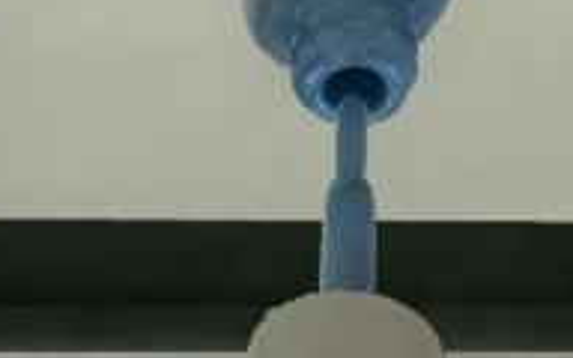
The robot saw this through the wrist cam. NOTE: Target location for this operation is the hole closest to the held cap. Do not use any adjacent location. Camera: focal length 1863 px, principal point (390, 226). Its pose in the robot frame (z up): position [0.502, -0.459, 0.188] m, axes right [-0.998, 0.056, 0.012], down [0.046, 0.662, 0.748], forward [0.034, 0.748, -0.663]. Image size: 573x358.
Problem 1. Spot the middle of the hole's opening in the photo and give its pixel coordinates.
(354, 91)
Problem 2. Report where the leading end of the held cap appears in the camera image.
(352, 97)
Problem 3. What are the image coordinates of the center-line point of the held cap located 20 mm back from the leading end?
(348, 239)
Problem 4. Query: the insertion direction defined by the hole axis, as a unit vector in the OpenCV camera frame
[-0.01, -0.75, 0.66]
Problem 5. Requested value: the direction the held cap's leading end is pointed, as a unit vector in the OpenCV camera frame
[0.00, -0.70, 0.71]
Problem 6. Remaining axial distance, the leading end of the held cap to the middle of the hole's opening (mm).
1.0 mm
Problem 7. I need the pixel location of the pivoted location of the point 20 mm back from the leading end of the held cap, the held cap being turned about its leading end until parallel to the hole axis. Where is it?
(352, 250)
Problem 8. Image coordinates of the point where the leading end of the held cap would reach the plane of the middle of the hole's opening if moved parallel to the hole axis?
(352, 89)
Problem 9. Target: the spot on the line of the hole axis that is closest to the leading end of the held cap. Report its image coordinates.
(354, 98)
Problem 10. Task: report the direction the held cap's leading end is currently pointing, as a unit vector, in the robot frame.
[-0.01, 0.07, -1.00]
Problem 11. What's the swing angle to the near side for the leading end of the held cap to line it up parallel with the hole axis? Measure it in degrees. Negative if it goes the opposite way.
4
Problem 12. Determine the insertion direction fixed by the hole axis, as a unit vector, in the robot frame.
[0.00, 0.00, -1.00]
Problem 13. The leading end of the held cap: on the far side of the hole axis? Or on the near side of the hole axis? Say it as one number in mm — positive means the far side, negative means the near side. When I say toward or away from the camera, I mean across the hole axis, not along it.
-0.2
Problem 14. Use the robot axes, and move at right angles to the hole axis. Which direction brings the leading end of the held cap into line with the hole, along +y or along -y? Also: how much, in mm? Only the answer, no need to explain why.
0.2 mm +y
